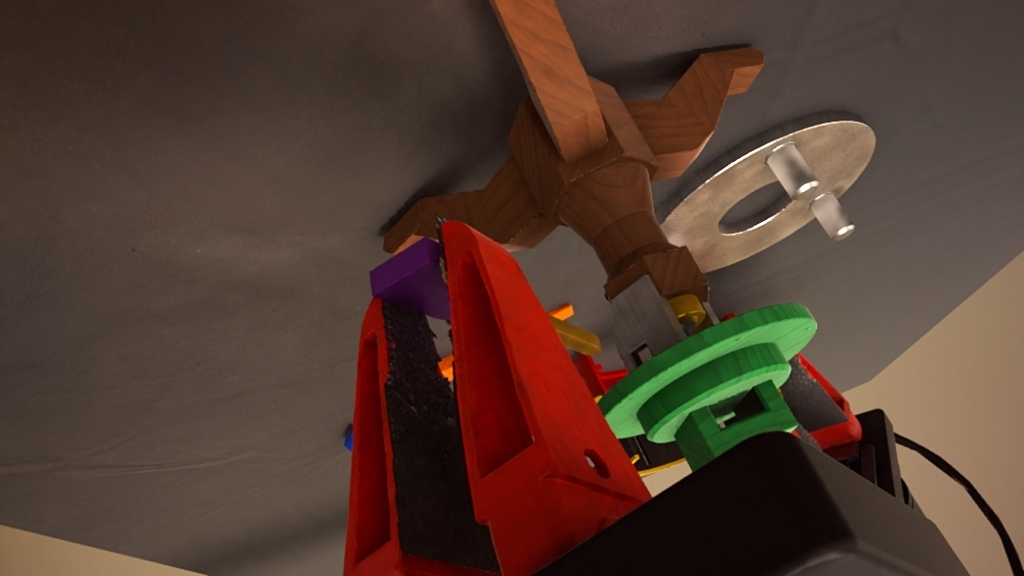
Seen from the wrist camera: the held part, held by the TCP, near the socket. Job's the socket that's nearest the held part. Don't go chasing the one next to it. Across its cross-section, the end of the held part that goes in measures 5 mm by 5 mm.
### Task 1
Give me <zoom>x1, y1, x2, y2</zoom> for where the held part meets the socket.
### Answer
<zoom>530, 260, 700, 430</zoom>
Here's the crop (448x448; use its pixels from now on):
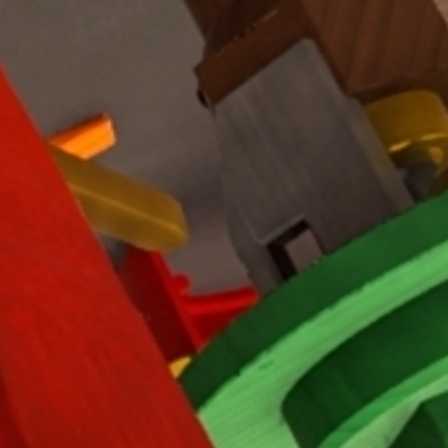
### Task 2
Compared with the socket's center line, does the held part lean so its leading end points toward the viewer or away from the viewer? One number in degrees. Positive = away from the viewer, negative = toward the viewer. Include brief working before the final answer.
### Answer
Leading end at (174, 228)
10 mm back along its center line: (120, 206)
If it were straight, that would be at (115, 226)
The difference has a component of 3.7 px toward the viewer
At about 8.28 px/mm, that's 3.7 / 8.28 = 0.4 mm
Its rear end leans asin(0.4 / 10) = 2° that way, so its leading end points away from the viewer
=> 2
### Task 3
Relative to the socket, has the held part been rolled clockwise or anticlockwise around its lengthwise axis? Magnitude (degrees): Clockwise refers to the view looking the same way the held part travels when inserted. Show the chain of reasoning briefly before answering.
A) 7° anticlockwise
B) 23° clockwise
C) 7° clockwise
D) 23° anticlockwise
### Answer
Across its leading end, its midline runs from (168, 206) to (180, 250)
Matched to the socket, that would run from (166, 207) to (182, 249)
So it's rolled about 7° clockwise
=> C
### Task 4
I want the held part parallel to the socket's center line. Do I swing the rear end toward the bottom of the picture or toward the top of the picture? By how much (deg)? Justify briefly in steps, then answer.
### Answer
Leading end at (174, 228)
10 mm back along its center line: (120, 206)
If it were straight, that would be at (115, 226)
The difference has a component of 19.9 px toward the top of the picture
At about 10.29 px/mm, that's 19.9 / 10.29 = 1.9 mm
Its rear end leans asin(1.9 / 10) = 11° that way, so its leading end points toward the bottom of the picture
=> 11° down
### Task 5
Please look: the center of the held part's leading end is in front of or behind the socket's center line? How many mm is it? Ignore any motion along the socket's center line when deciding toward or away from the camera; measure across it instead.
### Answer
0.5 mm in front
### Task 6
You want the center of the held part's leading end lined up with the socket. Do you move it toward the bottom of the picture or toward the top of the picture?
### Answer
Down
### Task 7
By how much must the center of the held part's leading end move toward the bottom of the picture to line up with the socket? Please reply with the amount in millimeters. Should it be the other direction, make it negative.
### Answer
2.4
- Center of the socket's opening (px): (293, 254)
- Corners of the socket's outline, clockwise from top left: (262, 244), (301, 217), (326, 264), (286, 291)
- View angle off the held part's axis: 34°
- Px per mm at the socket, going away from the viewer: 7.9
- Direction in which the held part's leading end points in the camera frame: [0.60, 0.27, 0.75]
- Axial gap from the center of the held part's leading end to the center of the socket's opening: 23.6 mm
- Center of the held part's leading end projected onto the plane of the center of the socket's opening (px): (298, 232)
